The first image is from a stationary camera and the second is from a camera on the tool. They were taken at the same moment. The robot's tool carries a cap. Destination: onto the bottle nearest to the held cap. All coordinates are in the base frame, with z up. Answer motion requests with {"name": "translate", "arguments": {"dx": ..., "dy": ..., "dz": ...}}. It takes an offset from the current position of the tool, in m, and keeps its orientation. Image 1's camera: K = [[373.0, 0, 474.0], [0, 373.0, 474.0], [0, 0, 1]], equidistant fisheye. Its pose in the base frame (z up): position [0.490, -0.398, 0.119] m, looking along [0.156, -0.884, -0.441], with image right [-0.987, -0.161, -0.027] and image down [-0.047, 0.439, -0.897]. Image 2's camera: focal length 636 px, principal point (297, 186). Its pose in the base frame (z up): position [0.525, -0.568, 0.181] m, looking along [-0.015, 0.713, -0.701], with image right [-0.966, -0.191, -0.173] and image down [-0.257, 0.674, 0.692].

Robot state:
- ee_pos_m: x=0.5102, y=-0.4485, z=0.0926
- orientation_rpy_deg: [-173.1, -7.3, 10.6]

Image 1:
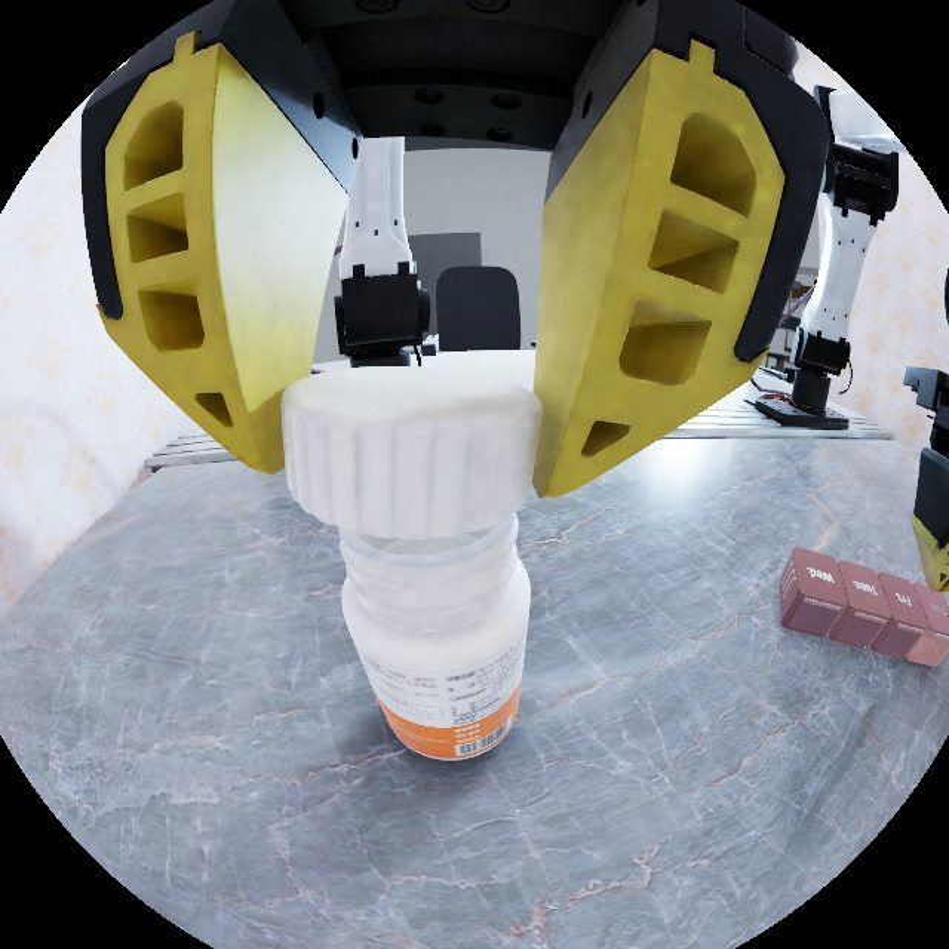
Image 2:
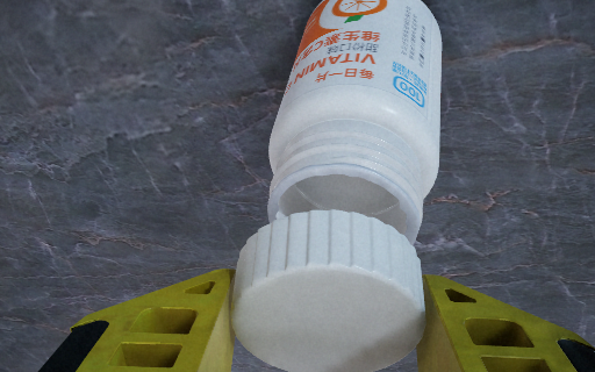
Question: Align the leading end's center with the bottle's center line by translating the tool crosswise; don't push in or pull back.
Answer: {"name": "translate", "arguments": {"dx": -0.0003, "dy": -0.0058, "dz": 0.0000}}

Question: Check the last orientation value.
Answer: [-173.1, -7.3, 10.6]
